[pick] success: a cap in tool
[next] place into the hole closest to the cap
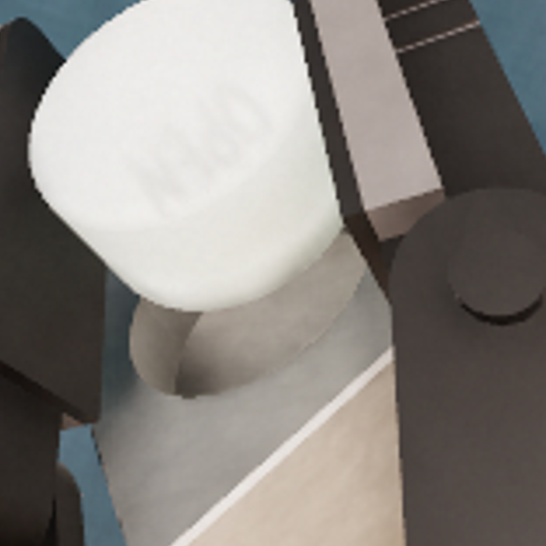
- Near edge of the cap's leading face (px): (301, 274)
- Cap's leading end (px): (227, 179)
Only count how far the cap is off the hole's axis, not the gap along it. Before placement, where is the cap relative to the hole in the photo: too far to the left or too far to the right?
It's too far to the right.
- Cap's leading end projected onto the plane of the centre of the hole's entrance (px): (276, 248)
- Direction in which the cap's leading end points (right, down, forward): [0.40, 0.64, 0.66]
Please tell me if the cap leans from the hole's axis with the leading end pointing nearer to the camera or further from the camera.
Further
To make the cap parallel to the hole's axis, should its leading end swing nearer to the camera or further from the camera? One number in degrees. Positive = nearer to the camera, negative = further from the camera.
20.1
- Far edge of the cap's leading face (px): (171, 107)
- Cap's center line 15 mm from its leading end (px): (166, 93)
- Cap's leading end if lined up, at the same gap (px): (194, 206)
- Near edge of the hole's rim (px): (298, 354)
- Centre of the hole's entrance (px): (245, 274)
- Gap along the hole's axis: 10.9 mm
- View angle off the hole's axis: 56.1°
